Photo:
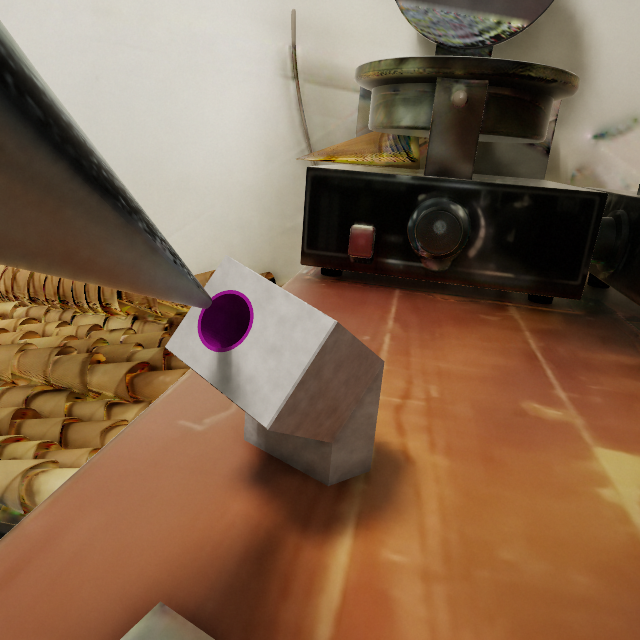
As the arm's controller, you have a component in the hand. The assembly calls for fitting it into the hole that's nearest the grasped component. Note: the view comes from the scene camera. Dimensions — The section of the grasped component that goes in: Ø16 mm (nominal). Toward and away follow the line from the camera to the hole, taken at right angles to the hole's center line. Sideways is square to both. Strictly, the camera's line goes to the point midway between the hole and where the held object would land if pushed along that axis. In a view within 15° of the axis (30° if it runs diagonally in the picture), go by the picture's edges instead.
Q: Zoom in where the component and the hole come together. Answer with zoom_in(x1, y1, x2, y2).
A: zoom_in(60, 170, 280, 390)
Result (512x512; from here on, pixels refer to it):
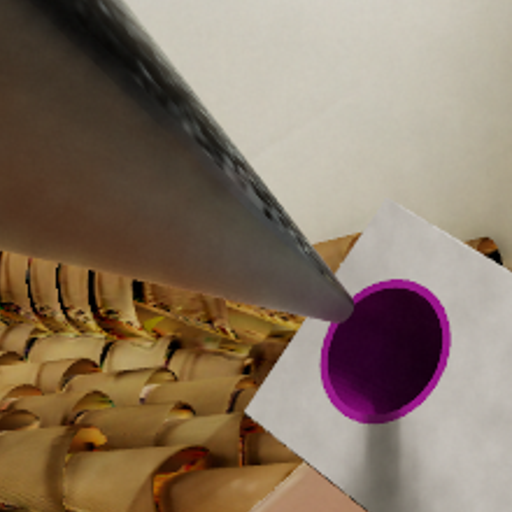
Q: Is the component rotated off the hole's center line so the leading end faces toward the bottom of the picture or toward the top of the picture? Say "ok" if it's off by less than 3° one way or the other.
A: ok
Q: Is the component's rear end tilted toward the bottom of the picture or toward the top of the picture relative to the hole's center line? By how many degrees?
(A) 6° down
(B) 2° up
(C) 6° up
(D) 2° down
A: B
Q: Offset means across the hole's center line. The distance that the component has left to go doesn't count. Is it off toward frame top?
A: Yes
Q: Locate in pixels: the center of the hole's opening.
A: [383, 350]
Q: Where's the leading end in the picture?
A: [348, 313]
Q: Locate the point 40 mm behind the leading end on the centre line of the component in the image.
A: [114, 165]
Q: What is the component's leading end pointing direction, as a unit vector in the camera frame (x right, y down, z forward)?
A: [0.35, 0.32, 0.88]
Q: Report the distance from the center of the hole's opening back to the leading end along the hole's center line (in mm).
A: 8.8 mm
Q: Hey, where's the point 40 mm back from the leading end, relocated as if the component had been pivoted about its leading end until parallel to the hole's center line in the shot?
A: [105, 177]
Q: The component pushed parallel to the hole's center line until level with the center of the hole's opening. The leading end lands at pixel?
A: [387, 334]
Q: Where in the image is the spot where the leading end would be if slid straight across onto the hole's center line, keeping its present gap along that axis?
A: [345, 329]
